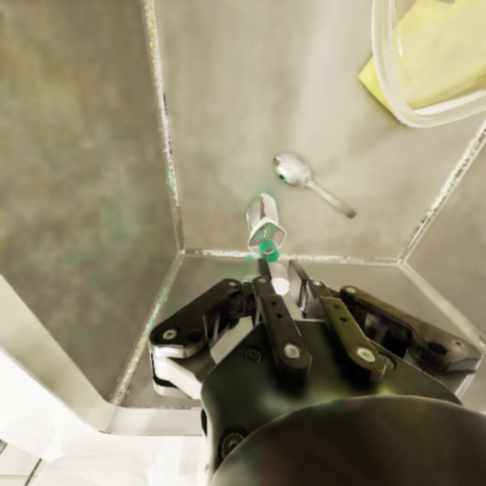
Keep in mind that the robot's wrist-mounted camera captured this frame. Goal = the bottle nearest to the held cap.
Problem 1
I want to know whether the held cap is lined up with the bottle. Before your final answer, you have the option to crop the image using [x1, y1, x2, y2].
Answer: [210, 210, 310, 310]
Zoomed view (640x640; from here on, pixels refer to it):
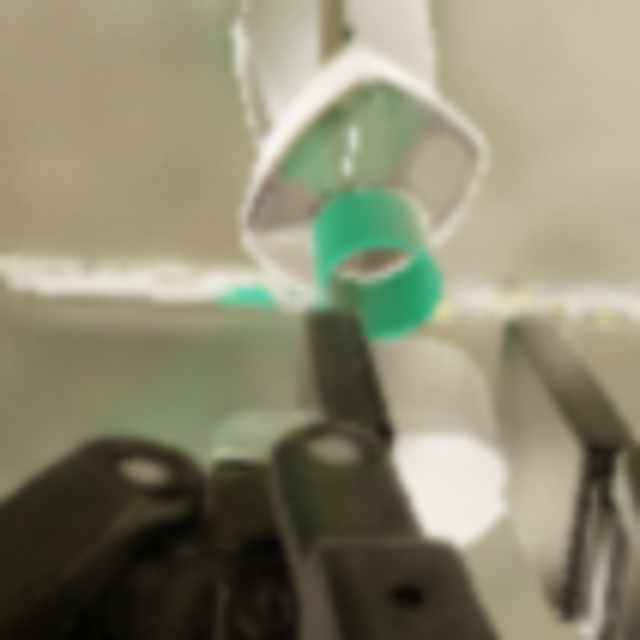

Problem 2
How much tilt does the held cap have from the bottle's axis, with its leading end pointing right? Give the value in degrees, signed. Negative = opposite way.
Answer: -1

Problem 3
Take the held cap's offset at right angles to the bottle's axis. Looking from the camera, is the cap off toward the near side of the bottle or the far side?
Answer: Near side
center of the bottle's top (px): (379, 292)
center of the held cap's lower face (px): (401, 401)
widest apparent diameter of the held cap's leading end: 166 px
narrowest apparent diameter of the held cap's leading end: 121 px
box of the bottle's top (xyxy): [317, 241, 441, 340]
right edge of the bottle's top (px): (442, 280)
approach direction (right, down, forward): [-0.01, -0.56, 0.83]
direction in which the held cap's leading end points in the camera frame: [-0.03, -0.56, 0.83]
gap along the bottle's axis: 29.5 mm
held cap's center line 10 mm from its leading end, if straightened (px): (411, 452)
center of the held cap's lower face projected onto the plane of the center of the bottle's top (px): (377, 276)
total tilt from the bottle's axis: 2°
